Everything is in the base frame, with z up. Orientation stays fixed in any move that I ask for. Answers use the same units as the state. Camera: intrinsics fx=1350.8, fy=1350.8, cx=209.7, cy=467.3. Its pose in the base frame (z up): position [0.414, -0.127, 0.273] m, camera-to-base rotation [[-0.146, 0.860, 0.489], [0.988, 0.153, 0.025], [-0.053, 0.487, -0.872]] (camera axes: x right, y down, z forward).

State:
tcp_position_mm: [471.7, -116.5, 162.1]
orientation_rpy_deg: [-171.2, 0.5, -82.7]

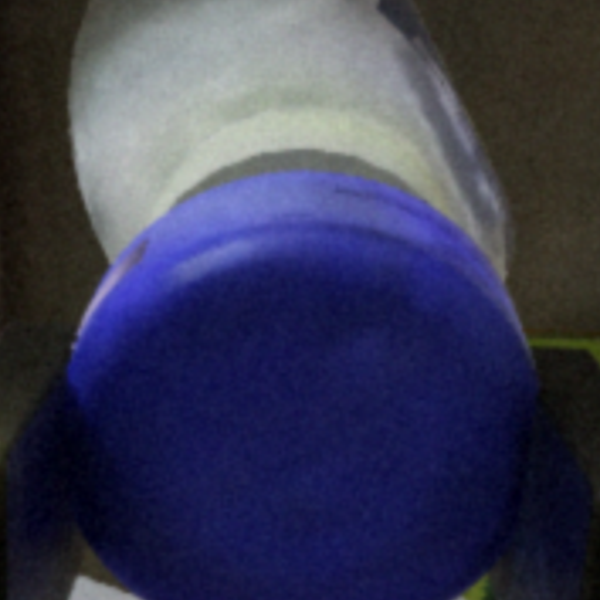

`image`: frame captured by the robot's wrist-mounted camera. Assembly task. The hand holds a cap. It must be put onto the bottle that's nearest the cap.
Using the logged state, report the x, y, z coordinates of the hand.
[471.7, -116.5, 162.1]
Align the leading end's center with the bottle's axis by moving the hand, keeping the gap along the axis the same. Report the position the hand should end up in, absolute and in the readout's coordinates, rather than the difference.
[475.3, -115.7, 162.1]
